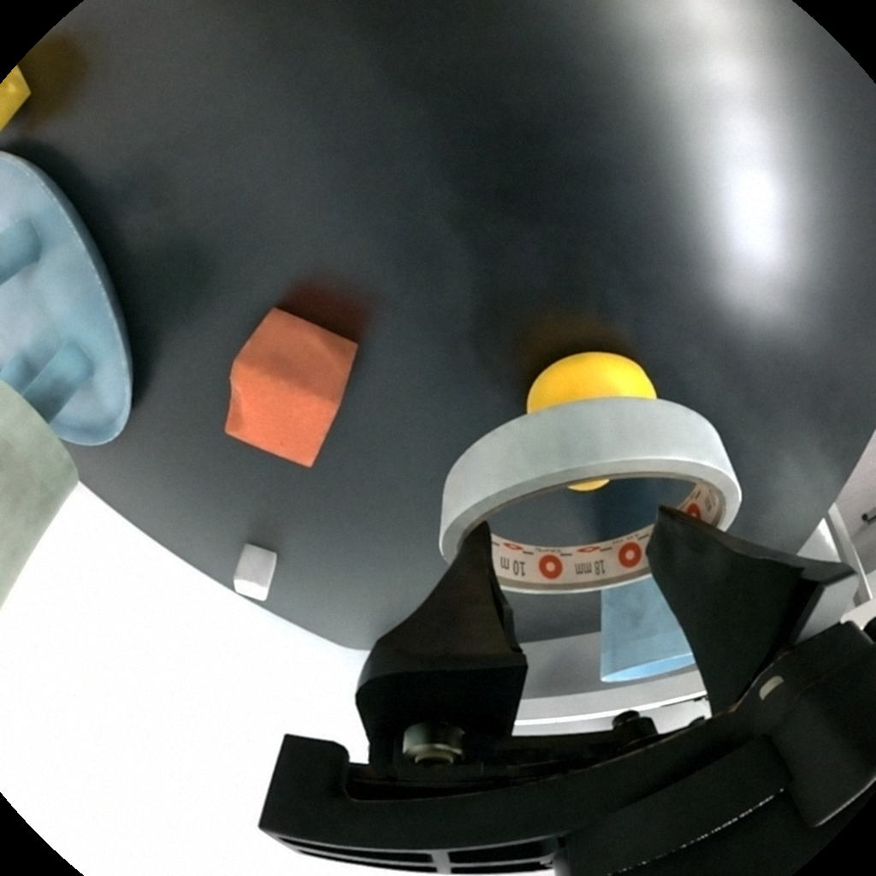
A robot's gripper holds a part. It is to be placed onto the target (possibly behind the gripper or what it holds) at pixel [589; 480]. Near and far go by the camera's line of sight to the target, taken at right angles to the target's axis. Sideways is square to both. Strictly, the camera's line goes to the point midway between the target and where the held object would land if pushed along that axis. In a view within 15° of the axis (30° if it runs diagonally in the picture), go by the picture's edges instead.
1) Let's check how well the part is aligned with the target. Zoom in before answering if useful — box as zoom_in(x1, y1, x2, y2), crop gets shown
zoom_in(390, 250, 770, 630)
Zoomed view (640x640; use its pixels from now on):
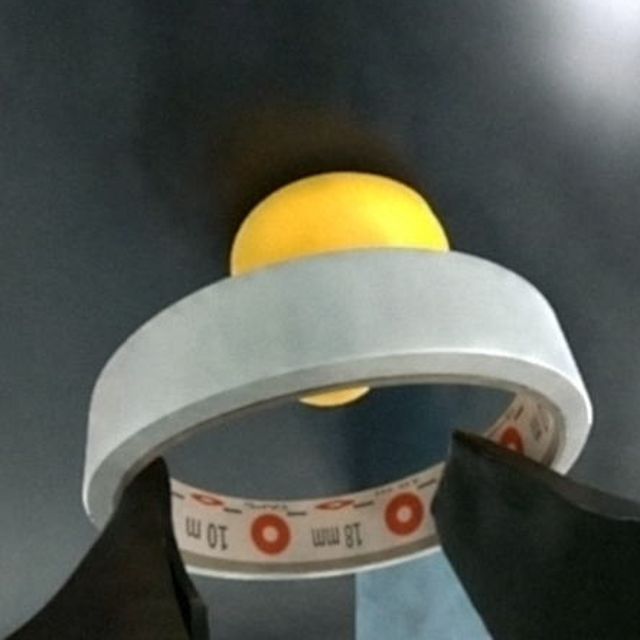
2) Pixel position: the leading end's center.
[330, 416]
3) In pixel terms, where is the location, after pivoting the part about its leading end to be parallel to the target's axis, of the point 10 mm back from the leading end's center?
[340, 462]
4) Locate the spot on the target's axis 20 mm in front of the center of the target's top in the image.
[356, 482]
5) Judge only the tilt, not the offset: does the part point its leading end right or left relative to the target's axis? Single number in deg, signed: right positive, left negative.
3
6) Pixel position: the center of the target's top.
[336, 388]
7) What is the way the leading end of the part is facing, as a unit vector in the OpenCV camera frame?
[0.07, -0.77, 0.63]
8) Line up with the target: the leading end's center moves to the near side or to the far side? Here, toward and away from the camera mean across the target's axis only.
Near side
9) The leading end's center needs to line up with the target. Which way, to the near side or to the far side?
Near side
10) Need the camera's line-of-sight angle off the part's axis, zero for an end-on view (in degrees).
60
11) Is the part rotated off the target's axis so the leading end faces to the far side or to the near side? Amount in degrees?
3 degrees to the near side
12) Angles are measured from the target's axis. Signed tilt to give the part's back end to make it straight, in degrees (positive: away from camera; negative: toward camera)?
-3°
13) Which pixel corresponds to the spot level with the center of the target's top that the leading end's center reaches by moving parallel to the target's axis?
[326, 397]
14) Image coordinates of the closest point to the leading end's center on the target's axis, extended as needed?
[340, 406]
